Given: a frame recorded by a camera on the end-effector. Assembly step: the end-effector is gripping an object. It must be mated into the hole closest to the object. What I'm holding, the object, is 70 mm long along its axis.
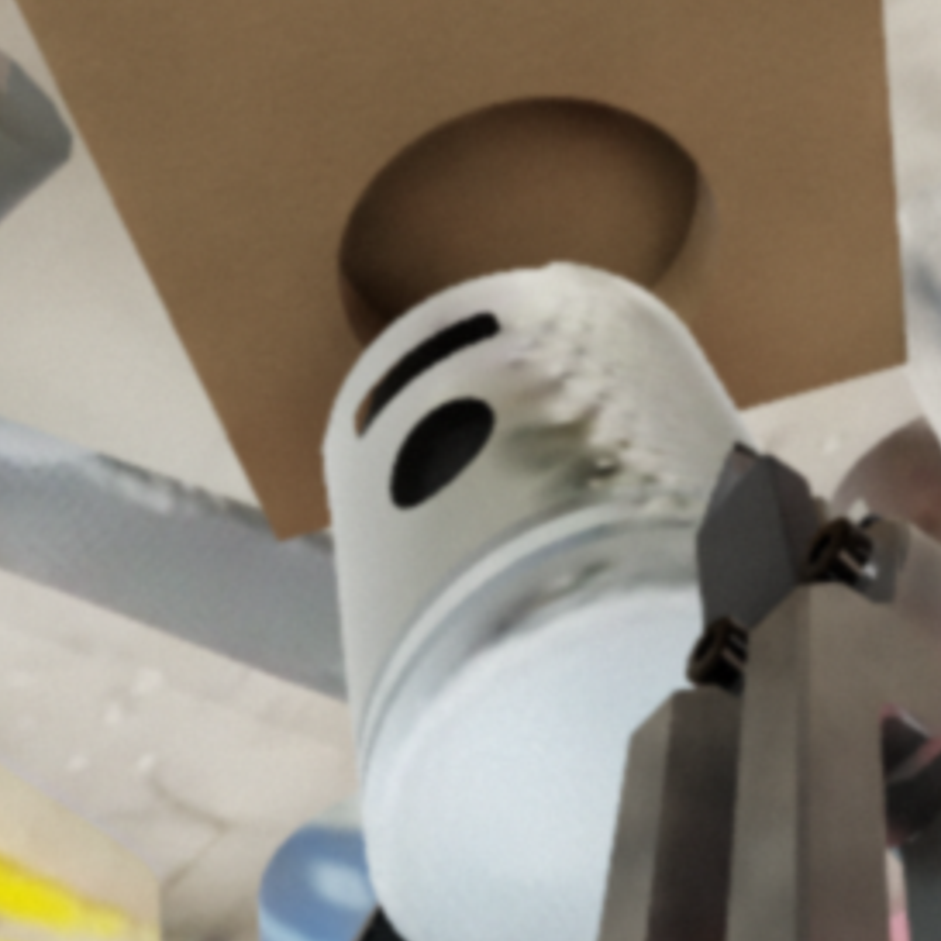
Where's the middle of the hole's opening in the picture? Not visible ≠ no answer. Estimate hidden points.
(534, 265)

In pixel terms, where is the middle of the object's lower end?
(525, 441)

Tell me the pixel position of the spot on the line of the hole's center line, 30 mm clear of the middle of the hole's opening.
(574, 407)

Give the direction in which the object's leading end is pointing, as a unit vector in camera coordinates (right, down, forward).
[-0.21, -0.44, 0.87]

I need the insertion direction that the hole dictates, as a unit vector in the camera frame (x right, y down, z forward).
[-0.20, -0.61, 0.77]

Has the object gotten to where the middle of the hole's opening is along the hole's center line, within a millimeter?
no

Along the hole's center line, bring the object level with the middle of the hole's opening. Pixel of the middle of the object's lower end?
(500, 337)

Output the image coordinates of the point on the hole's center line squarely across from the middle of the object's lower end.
(563, 366)

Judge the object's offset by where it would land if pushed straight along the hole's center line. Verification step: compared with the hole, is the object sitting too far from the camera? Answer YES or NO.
YES

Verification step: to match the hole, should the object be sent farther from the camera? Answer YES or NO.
NO

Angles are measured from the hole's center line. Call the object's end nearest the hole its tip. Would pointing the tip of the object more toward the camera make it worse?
No

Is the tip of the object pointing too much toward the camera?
No
